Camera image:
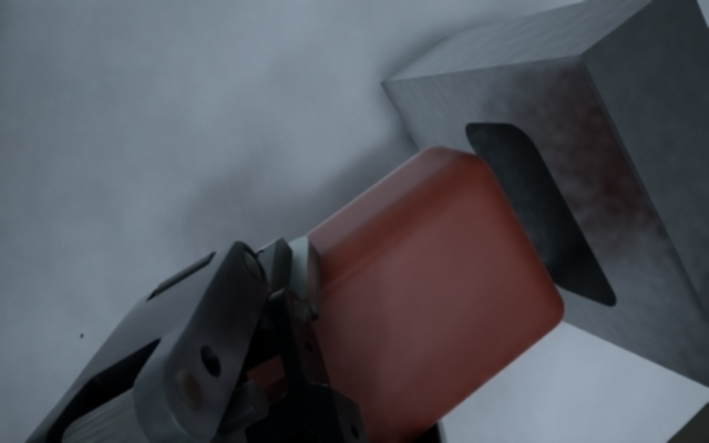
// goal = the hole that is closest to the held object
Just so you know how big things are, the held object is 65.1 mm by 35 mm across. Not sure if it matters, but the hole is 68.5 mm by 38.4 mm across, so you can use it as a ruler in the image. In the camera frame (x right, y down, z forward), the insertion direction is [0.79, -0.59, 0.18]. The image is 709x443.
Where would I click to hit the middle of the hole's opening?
x=538, y=214
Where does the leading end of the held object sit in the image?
x=507, y=224
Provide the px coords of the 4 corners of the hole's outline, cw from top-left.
x=457, y=122, x=523, y=123, x=625, y=312, x=549, y=284
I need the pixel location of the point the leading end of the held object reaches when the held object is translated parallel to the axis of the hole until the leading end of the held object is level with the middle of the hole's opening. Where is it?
x=531, y=205
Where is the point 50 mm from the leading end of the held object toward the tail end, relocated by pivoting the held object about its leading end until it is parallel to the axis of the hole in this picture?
x=382, y=322
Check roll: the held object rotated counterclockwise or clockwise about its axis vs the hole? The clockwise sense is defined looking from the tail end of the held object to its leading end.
Clockwise
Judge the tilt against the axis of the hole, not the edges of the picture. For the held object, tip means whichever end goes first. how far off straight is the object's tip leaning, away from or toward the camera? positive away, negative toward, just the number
-3°
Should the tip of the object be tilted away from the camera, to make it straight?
Yes
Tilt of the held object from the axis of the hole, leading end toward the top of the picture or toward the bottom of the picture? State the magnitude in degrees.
Down, 1°
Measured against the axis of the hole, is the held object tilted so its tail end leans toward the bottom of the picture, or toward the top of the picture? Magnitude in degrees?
Up, 1°
